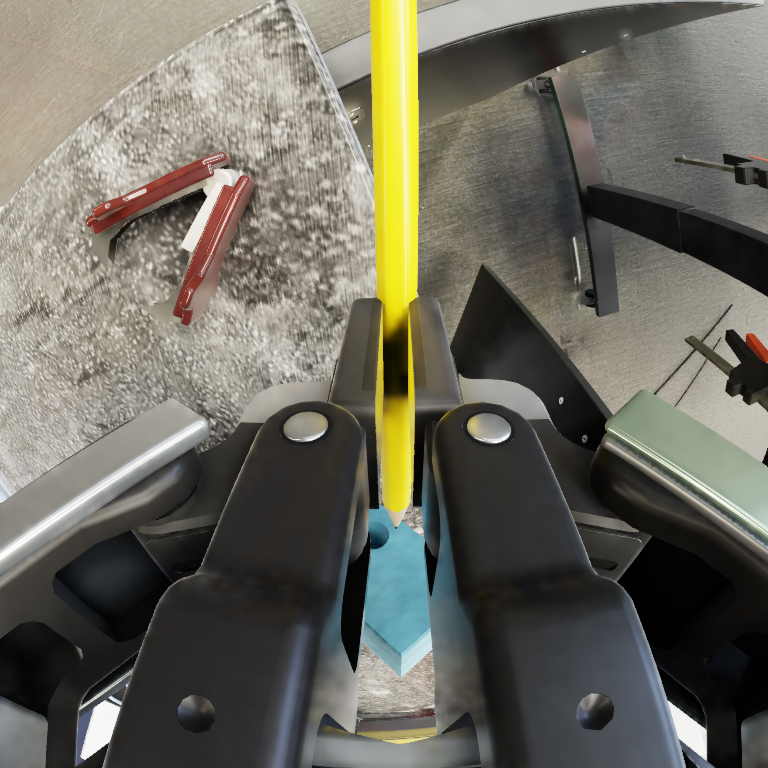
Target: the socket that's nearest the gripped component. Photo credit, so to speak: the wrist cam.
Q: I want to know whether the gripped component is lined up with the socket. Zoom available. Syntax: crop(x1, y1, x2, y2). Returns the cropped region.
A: crop(320, 430, 470, 580)
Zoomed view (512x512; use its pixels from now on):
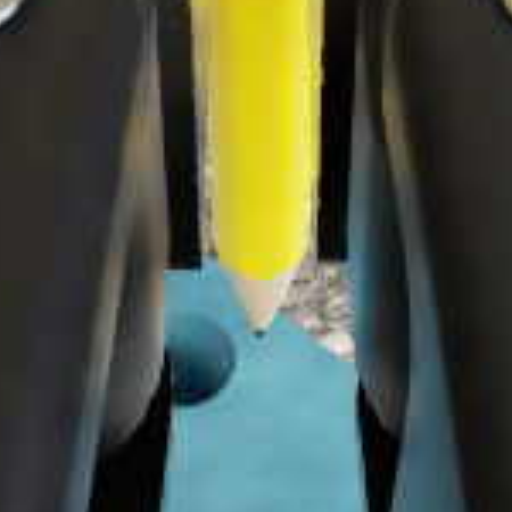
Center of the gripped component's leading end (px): x=260, y=337
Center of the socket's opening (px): x=176, y=358
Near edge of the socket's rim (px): x=177, y=408
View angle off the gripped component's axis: 36 degrees
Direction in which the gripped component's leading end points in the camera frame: [0.02, 0.83, 0.55]

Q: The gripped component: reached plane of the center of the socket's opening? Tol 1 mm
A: Yes
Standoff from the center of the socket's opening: 0.5 mm
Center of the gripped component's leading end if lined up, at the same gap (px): x=176, y=355
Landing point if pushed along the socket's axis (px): x=260, y=340

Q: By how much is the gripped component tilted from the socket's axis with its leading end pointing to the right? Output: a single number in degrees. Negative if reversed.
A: -1

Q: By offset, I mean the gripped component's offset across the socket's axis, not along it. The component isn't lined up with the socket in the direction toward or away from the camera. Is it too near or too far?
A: Too far

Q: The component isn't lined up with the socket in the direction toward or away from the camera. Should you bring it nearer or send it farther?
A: Nearer

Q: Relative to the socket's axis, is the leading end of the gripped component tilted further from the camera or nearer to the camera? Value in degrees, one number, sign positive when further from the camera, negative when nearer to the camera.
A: 1

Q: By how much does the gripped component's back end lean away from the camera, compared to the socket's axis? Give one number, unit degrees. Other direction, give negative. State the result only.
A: -1

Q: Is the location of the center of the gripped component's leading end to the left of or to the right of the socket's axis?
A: Right
